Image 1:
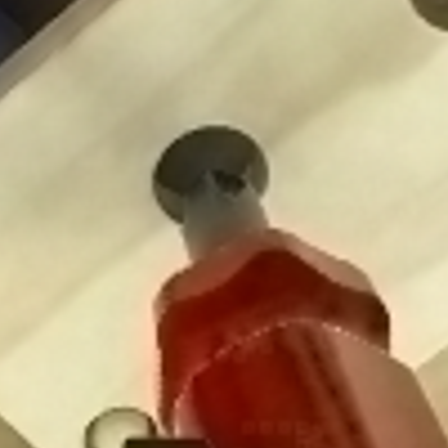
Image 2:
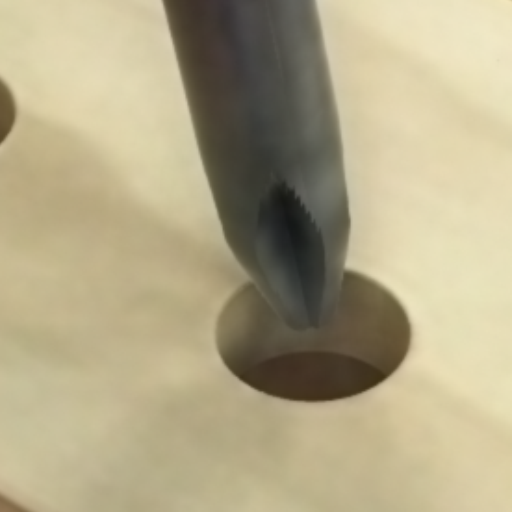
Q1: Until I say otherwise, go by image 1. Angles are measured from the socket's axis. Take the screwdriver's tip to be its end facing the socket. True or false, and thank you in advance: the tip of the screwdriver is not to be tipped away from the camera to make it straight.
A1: True
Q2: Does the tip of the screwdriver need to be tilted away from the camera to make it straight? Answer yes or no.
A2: no
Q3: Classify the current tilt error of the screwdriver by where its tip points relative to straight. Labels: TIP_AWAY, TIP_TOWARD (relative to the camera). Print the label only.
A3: TIP_AWAY
